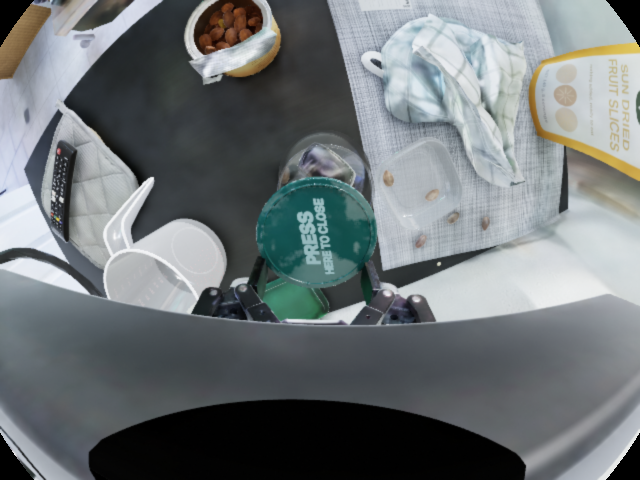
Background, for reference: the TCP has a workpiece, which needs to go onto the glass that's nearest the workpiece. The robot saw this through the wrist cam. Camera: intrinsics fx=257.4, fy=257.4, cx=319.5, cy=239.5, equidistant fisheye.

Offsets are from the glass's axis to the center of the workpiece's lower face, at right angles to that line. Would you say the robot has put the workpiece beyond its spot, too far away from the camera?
Yes
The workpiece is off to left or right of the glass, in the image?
Left
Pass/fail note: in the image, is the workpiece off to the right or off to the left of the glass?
Off to the left
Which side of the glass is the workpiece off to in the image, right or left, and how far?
Left, 7.4 mm
